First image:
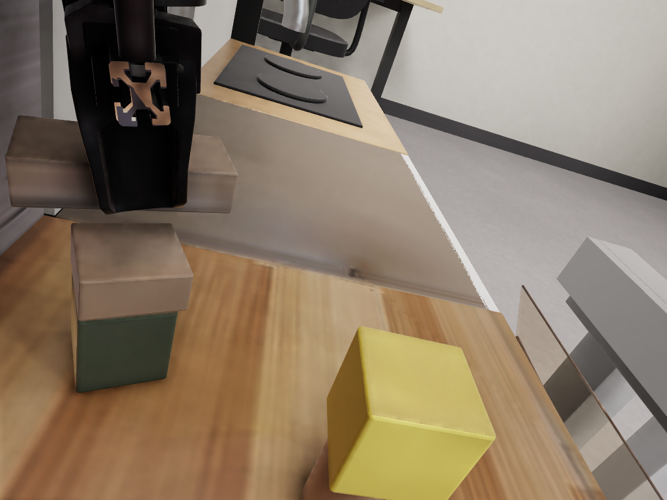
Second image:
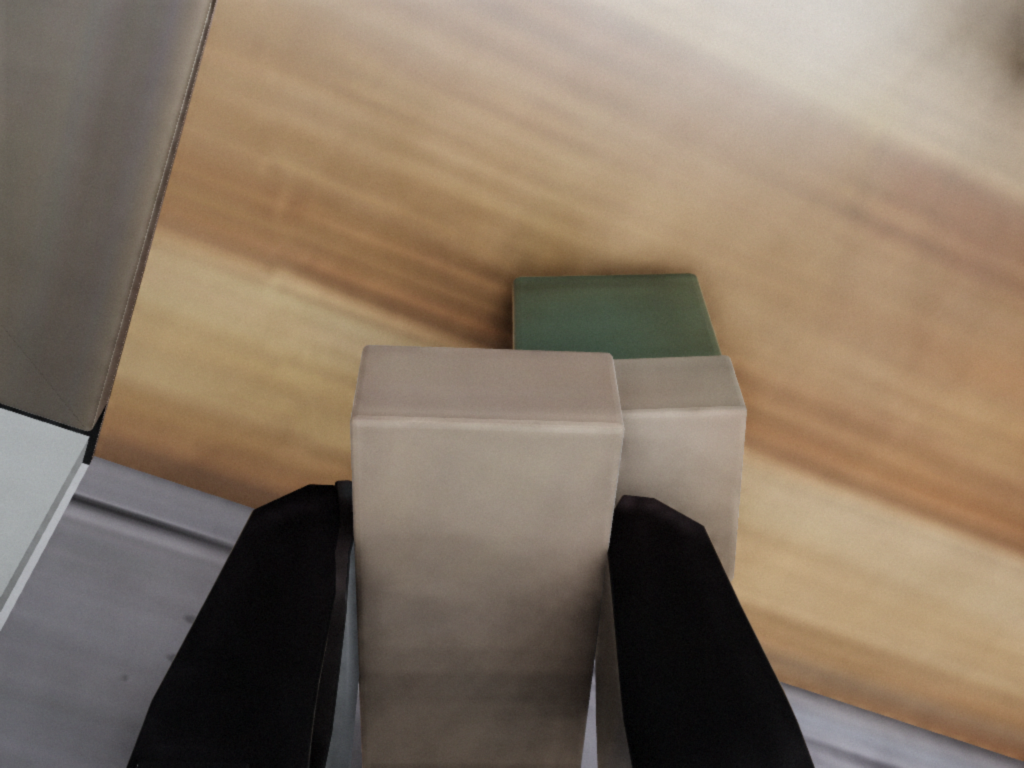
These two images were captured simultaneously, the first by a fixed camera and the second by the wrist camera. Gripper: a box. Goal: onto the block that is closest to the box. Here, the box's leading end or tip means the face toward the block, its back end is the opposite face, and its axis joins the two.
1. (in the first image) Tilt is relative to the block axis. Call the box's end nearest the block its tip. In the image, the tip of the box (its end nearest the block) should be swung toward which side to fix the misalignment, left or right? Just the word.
left

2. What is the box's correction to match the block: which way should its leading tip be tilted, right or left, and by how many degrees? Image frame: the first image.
Left, 2 degrees

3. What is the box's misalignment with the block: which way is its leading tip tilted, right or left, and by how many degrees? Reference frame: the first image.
Right, 2 degrees

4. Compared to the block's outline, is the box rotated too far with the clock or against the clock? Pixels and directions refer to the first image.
with

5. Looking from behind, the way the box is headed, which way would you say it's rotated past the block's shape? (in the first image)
Clockwise.

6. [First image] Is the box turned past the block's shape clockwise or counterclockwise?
clockwise

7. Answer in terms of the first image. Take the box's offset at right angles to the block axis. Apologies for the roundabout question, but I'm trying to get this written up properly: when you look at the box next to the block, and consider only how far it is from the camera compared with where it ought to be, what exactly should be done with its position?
Move it closer to the camera

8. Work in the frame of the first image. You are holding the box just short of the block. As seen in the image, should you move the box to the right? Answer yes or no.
Yes
